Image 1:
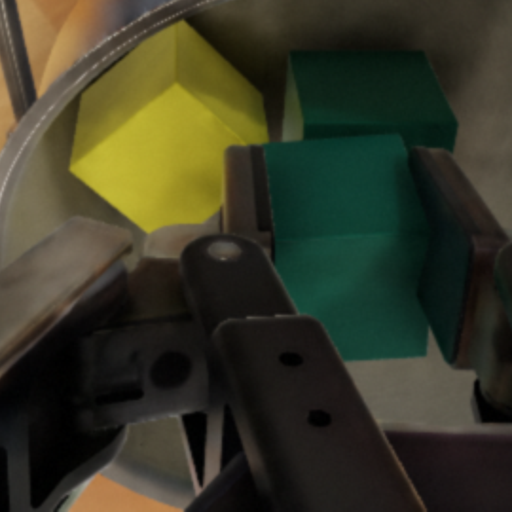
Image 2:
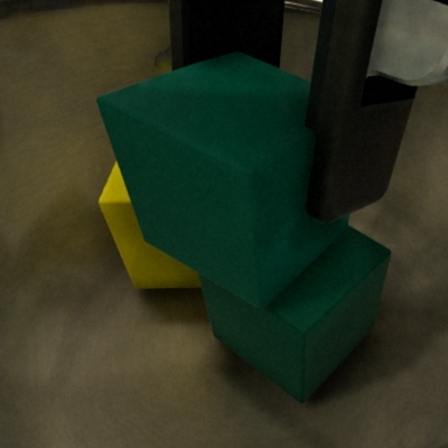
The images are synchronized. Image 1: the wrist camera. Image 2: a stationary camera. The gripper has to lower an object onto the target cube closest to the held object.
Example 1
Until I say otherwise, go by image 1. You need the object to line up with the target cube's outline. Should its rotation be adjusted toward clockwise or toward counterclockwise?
It should be adjusted toward clockwise.
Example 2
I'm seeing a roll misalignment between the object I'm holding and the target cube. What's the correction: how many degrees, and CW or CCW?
5° CW
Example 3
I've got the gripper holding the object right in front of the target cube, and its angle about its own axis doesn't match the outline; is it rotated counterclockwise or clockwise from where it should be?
It's rotated 5° counterclockwise from where it should be.
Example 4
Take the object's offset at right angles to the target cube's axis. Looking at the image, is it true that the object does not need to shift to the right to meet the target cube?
No
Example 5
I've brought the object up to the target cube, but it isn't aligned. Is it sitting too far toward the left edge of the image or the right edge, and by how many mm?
The left edge, 10.2 mm
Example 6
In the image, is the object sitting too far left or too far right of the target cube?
Left
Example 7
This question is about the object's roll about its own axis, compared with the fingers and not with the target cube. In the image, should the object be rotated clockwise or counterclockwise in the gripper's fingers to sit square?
clockwise
